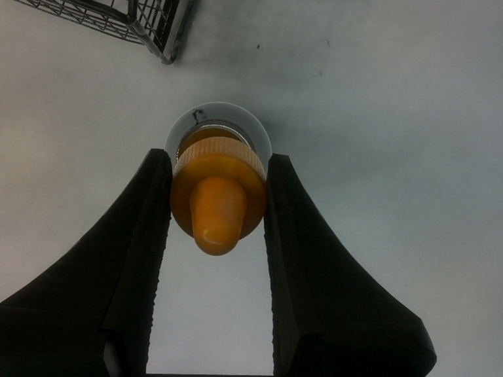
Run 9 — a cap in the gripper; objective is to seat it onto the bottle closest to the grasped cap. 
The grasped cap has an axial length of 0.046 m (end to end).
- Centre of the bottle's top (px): (214, 163)
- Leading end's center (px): (219, 180)
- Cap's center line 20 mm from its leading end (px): (218, 202)
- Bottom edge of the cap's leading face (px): (220, 222)
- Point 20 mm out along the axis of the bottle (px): (212, 166)
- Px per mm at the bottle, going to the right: 2.8
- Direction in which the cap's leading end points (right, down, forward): [-0.05, -0.34, 0.94]
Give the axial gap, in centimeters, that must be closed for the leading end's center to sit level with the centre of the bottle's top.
Can't tell exactly when looking along the axis: roughly 0.40 to 2.00 cm. A side view would settle it.
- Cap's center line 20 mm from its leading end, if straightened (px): (218, 186)
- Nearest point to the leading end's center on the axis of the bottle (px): (213, 164)
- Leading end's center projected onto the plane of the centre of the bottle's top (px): (219, 179)
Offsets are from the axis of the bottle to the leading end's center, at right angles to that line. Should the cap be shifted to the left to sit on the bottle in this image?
Yes
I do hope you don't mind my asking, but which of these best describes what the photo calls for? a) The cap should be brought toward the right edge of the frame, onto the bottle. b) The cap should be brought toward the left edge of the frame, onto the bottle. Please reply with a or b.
b
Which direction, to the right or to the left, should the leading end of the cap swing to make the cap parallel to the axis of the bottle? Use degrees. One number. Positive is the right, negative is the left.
0
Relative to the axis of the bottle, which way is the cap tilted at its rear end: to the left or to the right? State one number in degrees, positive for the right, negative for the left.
0
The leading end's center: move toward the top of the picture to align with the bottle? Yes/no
Yes
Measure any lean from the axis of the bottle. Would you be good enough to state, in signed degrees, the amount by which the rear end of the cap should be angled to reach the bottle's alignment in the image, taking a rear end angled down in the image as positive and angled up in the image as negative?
-14°
